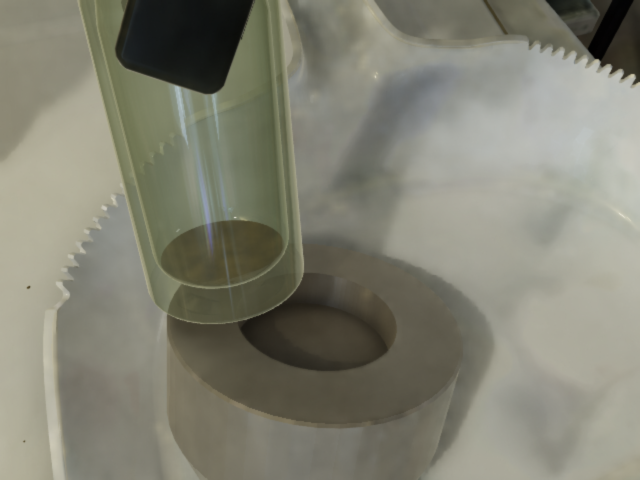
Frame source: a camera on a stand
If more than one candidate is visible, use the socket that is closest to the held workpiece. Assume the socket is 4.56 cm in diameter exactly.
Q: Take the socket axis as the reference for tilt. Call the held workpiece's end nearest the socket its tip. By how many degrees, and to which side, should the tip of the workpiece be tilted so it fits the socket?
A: 10.0° to the left
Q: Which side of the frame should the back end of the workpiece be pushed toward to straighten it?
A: Right
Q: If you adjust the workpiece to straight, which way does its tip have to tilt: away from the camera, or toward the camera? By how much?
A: Toward the camera, 1.9 degrees
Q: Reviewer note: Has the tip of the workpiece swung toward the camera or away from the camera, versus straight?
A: The tip has swung 1.9° away from the camera.
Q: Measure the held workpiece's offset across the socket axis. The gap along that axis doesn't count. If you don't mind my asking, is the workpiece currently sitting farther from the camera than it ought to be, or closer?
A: farther
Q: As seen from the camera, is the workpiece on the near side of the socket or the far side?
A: far
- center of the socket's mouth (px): [317, 316]
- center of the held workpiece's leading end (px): [227, 278]
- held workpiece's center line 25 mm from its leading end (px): [215, 202]
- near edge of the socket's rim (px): [317, 370]
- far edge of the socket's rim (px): [316, 273]
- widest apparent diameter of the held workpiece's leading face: 155 px
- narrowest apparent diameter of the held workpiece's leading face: 86 px
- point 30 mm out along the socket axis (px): [329, 224]
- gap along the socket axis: 0.0048 m
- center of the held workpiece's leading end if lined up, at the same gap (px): [319, 302]
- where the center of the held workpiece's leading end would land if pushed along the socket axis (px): [226, 292]
